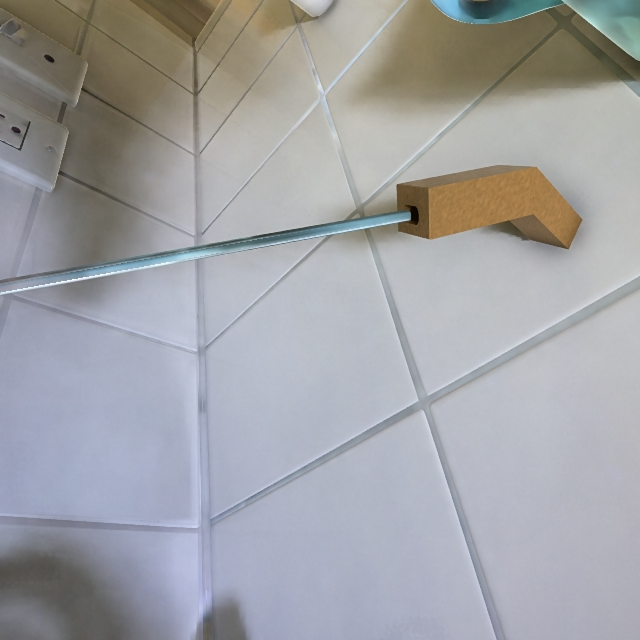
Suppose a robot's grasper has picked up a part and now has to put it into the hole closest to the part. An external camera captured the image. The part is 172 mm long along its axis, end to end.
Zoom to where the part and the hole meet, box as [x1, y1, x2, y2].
[310, 150, 460, 300]
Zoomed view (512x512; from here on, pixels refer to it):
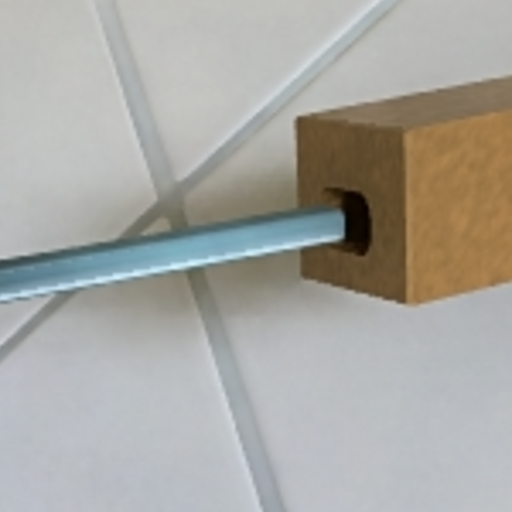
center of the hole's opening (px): [344, 221]
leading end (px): [329, 222]
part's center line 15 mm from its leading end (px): [163, 252]
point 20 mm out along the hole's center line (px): [129, 268]
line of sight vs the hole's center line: 55°
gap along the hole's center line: 1.4 mm
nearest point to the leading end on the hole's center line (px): [330, 224]
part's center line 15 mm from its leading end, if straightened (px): [169, 258]

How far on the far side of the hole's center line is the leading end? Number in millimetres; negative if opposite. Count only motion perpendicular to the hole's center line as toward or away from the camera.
0.0

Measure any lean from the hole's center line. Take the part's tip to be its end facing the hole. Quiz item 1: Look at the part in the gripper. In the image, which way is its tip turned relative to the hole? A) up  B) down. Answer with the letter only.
B
